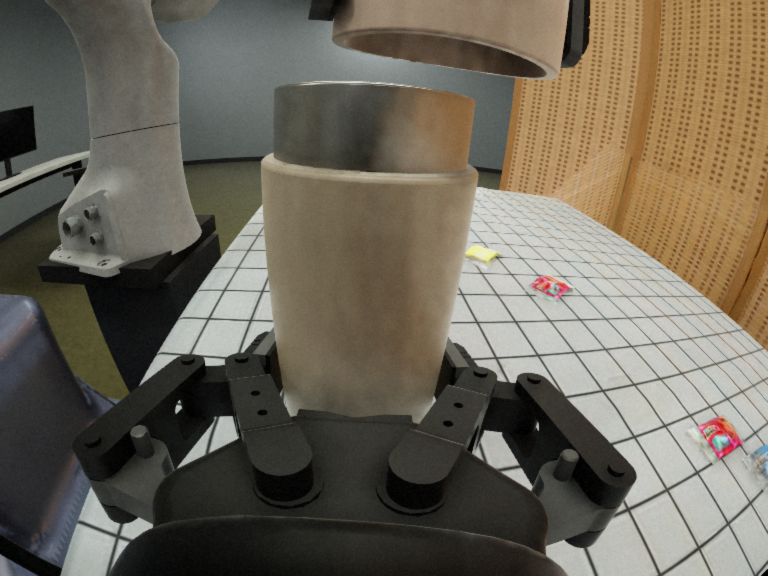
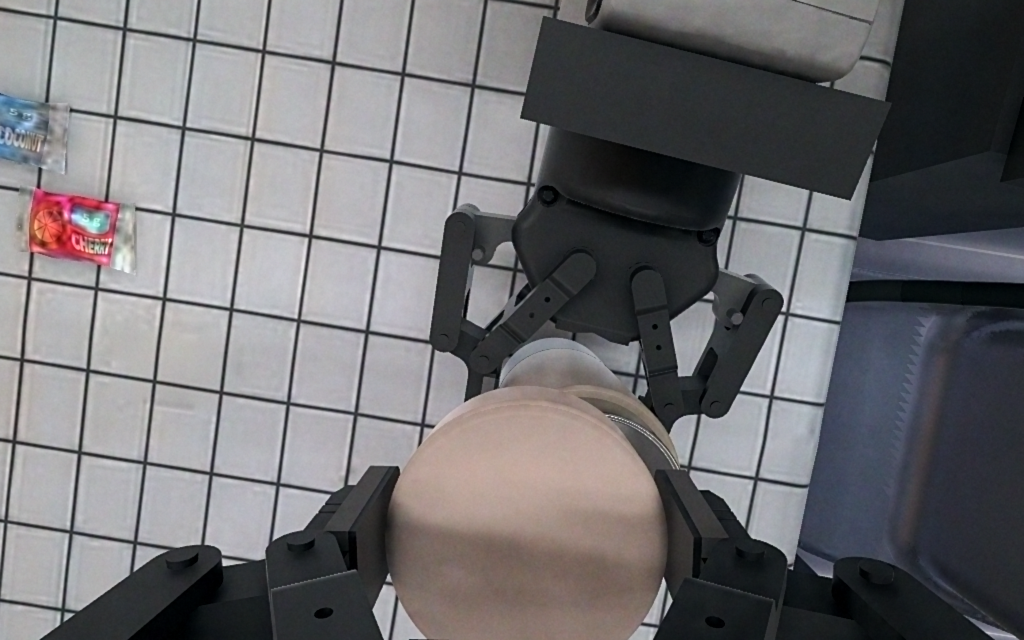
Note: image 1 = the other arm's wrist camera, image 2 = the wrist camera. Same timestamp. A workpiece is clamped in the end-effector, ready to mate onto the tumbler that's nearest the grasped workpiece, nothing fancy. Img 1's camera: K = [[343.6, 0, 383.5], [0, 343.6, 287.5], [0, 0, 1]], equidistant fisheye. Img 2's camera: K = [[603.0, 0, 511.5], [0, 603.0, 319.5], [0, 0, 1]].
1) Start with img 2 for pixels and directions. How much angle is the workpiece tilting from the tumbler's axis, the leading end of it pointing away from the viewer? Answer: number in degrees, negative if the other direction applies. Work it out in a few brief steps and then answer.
If it were straight, the workpiece would be seen about 21° from end-on
It's seen about 19° from end-on
Its back end leans 21 - 19 = 2° toward the viewer, so its leading end points away from the viewer
Answer: 2

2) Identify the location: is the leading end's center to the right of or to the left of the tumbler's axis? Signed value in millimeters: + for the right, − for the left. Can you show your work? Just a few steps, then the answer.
Leading end at (526, 505), tumbler at (589, 509)
Gap along the axis ≈ 12.3 mm
Pushed straight on, it lands at (525, 489)
Its miss has a component of 58.9 px to the left
Scale that way ≈ 3.52 px/mm
Offset = 58.9 / 3.52 = 16.7 mm
Answer: -16.7

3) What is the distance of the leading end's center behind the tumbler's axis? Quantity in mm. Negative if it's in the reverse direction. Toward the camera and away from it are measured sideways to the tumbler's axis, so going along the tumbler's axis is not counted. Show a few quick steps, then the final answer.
Img 2: leading end at (526, 505), tumbler at (589, 509)
Img 1: leading end at (445, 55), tumbler at (375, 89)
Let g be the gap along the axis, d the offset away from img 2's camera, and s the offset to the right in img 2
s ≈ -16.7 mm
In img 2 it looks -5.3 mm out along the axis: 0.38 g + 0.92 d + 0.11 s = -5.3
In img 1 it looks 12.3 mm out along the axis: 1.0 g - 0.06 d + 0.02 s = 12.3
Solving: g = 12.1 mm, d = -8.8 mm
Answer: -8.8
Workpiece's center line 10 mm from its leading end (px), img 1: (449, 23)
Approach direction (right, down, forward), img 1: [-0.07, 0.87, 0.49]
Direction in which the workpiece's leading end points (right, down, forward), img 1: [-0.11, 0.84, 0.52]
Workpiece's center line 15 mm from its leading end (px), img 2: (525, 526)
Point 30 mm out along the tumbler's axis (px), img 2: (604, 558)
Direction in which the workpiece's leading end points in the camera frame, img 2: [0.03, -0.02, 1.00]
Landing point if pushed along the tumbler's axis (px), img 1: (441, 95)

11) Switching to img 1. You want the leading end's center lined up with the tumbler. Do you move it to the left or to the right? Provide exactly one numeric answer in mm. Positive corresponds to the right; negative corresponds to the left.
-18.9

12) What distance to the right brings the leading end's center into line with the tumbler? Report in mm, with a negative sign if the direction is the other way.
-18.9

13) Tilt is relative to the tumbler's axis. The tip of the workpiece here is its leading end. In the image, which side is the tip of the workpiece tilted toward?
Left

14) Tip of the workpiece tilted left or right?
Left
